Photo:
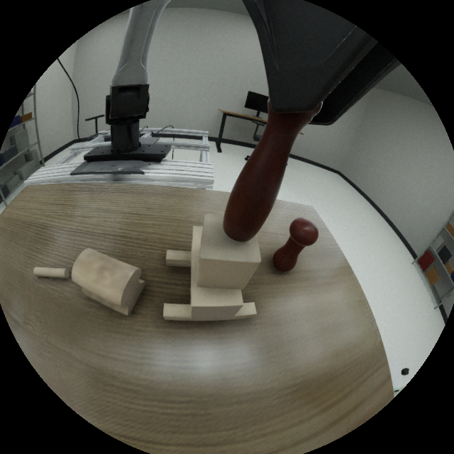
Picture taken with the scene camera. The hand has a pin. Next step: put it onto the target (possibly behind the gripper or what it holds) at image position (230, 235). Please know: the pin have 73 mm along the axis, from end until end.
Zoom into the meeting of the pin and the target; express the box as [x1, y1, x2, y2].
[130, 80, 370, 320]
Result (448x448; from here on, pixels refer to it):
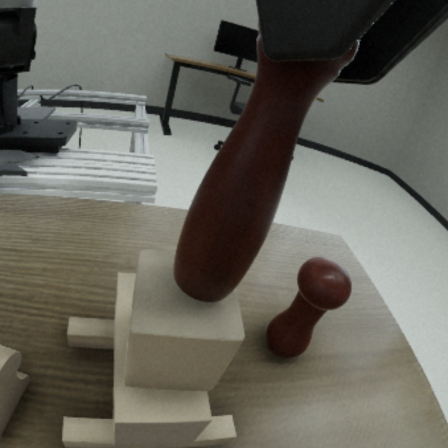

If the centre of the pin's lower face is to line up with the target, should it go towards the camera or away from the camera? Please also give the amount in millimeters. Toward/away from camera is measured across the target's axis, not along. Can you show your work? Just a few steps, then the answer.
Lower end at (202, 279), target at (188, 289)
Gap along the axis ≈ 1.8 mm
Pushed straight on, it lands at (200, 284)
Its miss has a component of 9.6 px away from the camera
Scale that way ≈ 2.55 px/mm
Offset = 9.6 / 2.55 = 3.8 mm
Final answer: towards, 3.8 mm

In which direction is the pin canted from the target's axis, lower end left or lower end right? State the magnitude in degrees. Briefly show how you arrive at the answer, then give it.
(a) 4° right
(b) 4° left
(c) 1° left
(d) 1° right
Lower end at (202, 279)
50 mm back along its center line: (281, 96)
If it were straight, that would be at (264, 88)
The difference has a component of 18.3 px right
At about 5.4 px/mm, that's 18.3 / 5.4 = 3.4 mm
Its rear end leans asin(3.4 / 50) = 4° that way, so its lower end points left
Final answer: b

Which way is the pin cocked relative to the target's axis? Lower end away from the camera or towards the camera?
away
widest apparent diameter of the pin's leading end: 62 px
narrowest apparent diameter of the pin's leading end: 43 px
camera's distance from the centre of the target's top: 8.1 cm
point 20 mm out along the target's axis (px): (207, 227)
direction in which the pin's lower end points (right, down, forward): [-0.25, 0.67, 0.70]
